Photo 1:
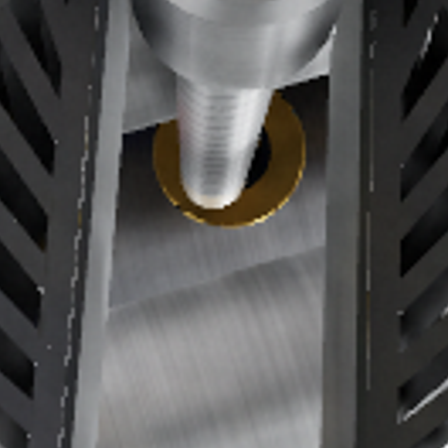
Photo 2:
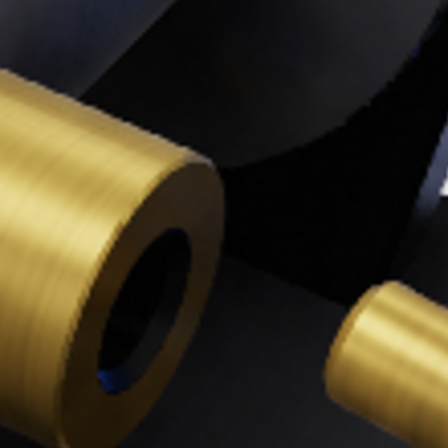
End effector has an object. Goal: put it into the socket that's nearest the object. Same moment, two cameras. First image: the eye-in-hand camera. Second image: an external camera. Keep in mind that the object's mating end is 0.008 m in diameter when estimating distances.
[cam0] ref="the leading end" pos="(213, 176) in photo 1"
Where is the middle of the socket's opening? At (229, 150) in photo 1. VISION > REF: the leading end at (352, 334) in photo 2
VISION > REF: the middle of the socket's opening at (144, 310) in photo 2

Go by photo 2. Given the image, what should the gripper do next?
Tilt the object's back end 4° up in the image, pivoting on its leading end. Shift the object 3.9 mm down in the image. Then slide it straight in.
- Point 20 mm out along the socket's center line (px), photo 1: (230, 148)
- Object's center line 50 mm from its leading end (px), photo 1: (218, 135)
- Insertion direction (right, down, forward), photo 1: [-0.03, 0.07, 1.00]
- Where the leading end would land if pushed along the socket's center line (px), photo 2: (171, 252)
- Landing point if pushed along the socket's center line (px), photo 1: (213, 176)
